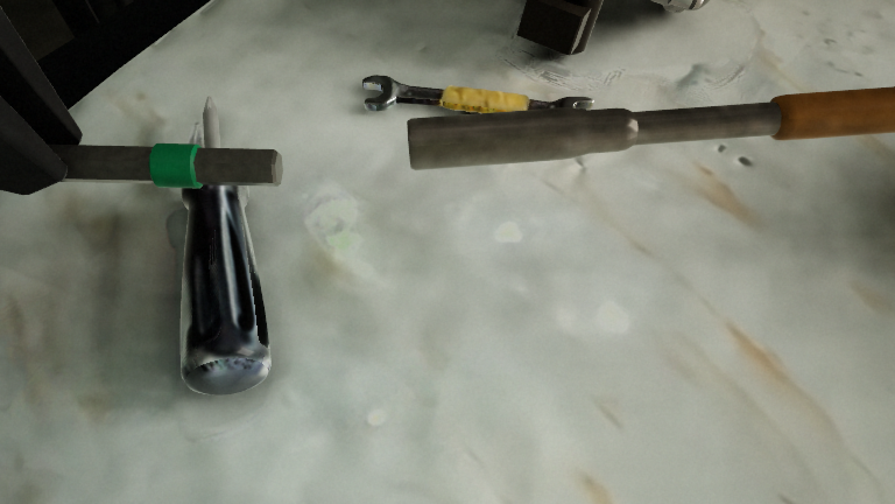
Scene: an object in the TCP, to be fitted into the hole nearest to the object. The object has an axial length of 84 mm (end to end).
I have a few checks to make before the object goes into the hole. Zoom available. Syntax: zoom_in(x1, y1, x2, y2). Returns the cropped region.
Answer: zoom_in(170, 0, 490, 320)
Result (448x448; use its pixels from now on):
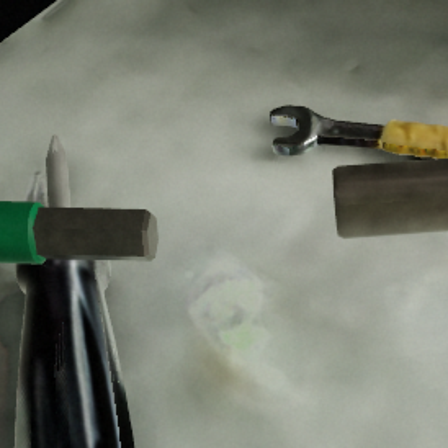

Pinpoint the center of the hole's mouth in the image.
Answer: (335, 203)

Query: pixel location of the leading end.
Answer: (153, 235)

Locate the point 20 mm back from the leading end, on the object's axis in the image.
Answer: (33, 233)

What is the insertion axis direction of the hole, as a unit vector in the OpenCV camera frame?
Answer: [1.00, -0.08, 0.01]

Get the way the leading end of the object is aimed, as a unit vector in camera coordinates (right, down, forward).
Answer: [1.00, 0.02, 0.03]

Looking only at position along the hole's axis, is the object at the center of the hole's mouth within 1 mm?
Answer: no

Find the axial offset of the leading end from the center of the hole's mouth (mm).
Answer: 31 mm

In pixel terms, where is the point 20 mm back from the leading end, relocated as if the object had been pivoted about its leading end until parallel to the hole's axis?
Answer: (34, 244)

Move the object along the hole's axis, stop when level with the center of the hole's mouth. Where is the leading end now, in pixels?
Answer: (336, 221)

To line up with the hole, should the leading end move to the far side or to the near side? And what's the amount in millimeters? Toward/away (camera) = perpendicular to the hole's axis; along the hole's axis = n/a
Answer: Unclear from this view: probably between 7 mm to the near side and 22 mm to the far side. I'd look again from closer, or from another side.

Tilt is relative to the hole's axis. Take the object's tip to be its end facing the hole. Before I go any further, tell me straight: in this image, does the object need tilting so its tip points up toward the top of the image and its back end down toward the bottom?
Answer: Yes

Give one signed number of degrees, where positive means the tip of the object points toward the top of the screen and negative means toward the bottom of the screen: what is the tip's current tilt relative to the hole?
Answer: -5.5
